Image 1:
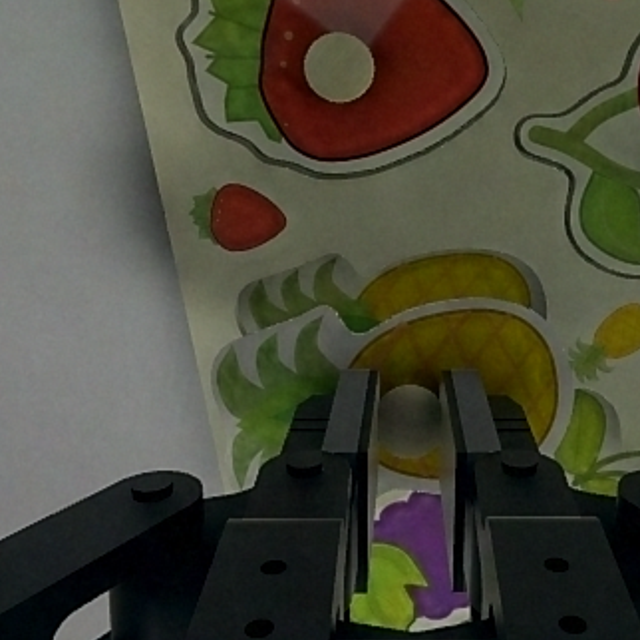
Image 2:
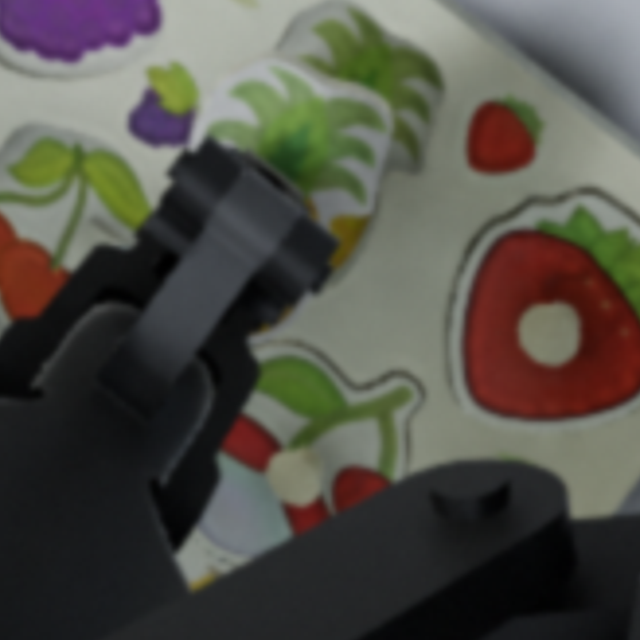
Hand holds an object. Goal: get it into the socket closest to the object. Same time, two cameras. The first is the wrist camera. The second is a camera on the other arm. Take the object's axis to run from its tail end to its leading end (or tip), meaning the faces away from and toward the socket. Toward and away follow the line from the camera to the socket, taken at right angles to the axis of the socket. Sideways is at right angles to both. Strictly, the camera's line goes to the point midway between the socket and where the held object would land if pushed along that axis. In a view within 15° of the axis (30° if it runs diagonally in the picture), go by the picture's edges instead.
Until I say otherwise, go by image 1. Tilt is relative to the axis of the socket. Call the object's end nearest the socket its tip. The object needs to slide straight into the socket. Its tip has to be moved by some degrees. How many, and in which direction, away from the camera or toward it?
23 degrees, toward the camera.
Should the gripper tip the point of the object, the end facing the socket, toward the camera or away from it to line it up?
Toward the camera
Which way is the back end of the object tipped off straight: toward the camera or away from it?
The back end is tipped toward the camera.
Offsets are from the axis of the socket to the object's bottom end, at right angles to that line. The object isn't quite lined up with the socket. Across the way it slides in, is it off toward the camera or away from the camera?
toward
